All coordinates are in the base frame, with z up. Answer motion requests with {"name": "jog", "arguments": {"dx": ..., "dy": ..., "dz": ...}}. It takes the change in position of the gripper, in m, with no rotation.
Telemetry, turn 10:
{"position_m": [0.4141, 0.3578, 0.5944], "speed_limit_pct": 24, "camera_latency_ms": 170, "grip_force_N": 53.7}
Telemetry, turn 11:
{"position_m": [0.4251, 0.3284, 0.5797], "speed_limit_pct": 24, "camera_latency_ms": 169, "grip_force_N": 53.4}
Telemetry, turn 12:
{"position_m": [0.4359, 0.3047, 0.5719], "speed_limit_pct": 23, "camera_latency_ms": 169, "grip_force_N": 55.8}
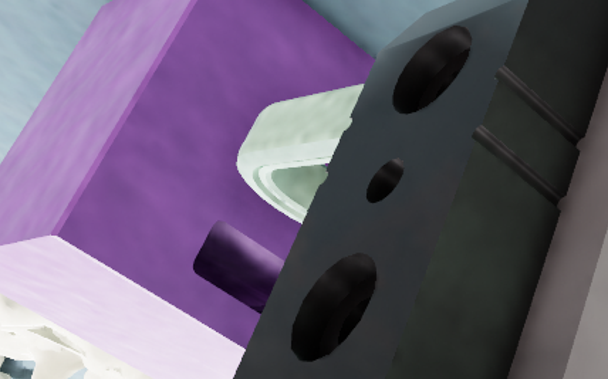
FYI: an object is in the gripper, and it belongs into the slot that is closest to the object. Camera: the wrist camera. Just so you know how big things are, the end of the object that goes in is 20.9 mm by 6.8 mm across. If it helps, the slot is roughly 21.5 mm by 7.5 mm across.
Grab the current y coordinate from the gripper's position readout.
0.3047
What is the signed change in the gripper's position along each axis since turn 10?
[0.0218, -0.0531, -0.0225]
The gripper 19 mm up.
{"name": "jog", "arguments": {"dx": 0.0000, "dy": 0.0000, "dz": 0.0190}}
